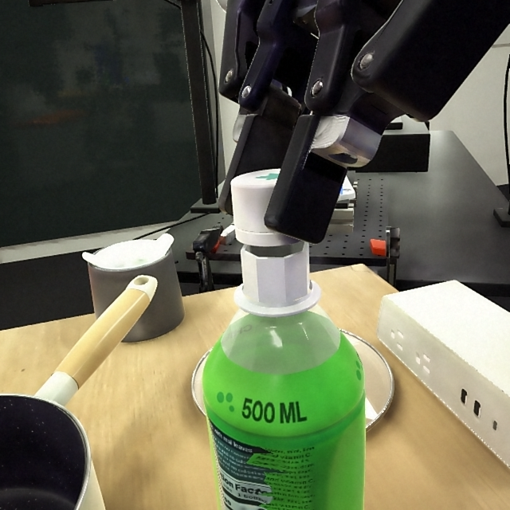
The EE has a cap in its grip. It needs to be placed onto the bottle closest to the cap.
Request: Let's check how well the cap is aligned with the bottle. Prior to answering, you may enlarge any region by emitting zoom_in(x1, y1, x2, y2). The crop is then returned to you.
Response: zoom_in(170, 160, 320, 310)
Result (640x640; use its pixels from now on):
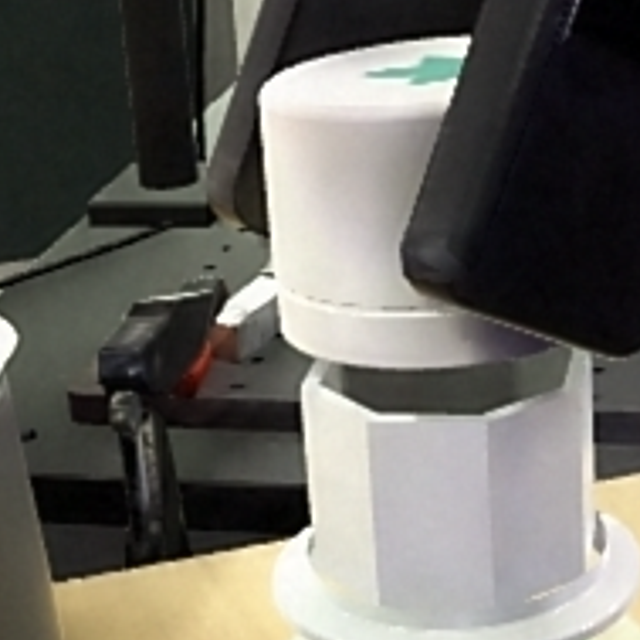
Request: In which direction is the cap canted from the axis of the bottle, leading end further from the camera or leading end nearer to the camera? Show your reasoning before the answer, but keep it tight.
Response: If it were straight, the cap would be seen about 70° from end-on
It's seen about 73° from end-on
Its rear end leans 73 - 70 = 3° further from the camera, so its leading end points nearer to the camera
Answer: nearer
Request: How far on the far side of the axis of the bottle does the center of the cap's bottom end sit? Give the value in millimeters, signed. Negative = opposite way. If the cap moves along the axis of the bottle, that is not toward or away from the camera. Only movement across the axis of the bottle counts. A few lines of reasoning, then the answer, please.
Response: Leading end at (456, 311), bottle at (446, 366)
Gap along the axis ≈ 3.4 mm
Pushed straight on, it lands at (458, 348)
Its miss has a component of 17.1 px further from the camera
Scale that way ≈ 4.32 px/mm
Offset = 17.1 / 4.32 = 4.0 mm
Answer: +4.0
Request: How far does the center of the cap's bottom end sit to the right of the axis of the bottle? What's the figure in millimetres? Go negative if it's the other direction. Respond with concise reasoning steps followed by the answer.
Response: Leading end at (456, 311), bottle at (446, 366)
Gap along the axis ≈ 3.4 mm
Pushed straight on, it lands at (458, 348)
Its miss has a component of 12.9 px to the right
Scale that way ≈ 11.82 px/mm
Offset = 12.9 / 11.82 = 1.1 mm
Answer: +1.1
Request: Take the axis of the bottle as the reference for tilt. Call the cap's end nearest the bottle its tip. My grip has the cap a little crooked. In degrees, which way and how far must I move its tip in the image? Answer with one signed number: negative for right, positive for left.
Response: 2°
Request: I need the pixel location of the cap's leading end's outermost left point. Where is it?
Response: (282, 326)
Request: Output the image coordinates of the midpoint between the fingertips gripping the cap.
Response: (404, 285)
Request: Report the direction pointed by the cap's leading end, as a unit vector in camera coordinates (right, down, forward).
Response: [0.10, 0.94, 0.34]
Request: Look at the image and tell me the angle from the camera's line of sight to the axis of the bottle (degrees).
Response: 68
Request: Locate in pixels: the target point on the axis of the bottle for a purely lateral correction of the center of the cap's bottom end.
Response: (444, 328)
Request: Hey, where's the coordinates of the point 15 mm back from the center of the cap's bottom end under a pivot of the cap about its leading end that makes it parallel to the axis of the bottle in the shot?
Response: (448, 139)
